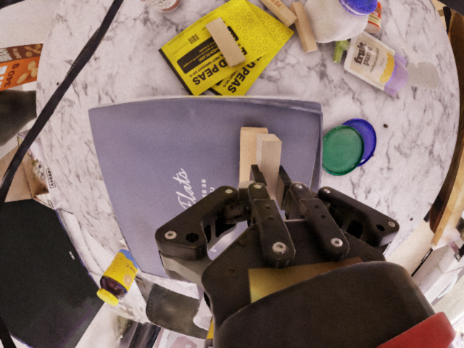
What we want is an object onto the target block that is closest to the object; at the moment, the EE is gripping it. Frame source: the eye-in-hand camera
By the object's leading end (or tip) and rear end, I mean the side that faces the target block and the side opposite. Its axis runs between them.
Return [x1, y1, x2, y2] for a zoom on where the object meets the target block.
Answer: [200, 80, 340, 220]
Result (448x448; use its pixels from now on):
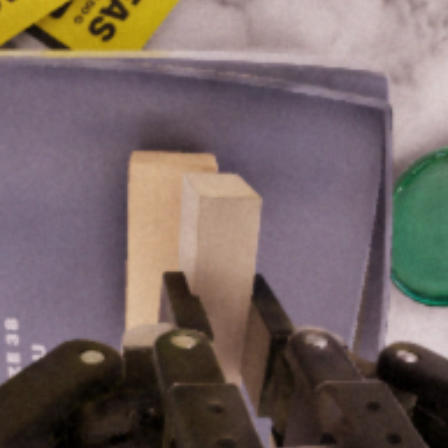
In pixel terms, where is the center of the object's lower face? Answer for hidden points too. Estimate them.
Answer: x=201, y=305
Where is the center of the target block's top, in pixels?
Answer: x=167, y=283
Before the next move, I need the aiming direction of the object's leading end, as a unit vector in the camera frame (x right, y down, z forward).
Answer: [-0.03, -0.39, 0.92]
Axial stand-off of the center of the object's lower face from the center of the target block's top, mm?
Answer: 18 mm
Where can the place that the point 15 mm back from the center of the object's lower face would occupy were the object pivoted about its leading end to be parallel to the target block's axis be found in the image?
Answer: x=202, y=331
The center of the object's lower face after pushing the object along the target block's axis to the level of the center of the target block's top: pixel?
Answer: x=199, y=279
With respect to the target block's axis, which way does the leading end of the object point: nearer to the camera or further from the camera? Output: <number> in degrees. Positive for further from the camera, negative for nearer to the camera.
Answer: 3
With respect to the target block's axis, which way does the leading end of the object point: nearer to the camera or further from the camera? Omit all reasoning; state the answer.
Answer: further
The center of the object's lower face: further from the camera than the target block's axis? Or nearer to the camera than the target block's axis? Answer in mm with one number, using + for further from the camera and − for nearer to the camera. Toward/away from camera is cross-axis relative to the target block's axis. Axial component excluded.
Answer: -2
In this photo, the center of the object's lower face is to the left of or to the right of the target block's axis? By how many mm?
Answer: 10 mm right
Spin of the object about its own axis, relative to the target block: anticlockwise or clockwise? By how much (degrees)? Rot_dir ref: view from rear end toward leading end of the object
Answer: 1 deg clockwise
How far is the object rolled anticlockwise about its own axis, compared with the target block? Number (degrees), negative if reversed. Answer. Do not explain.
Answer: -1
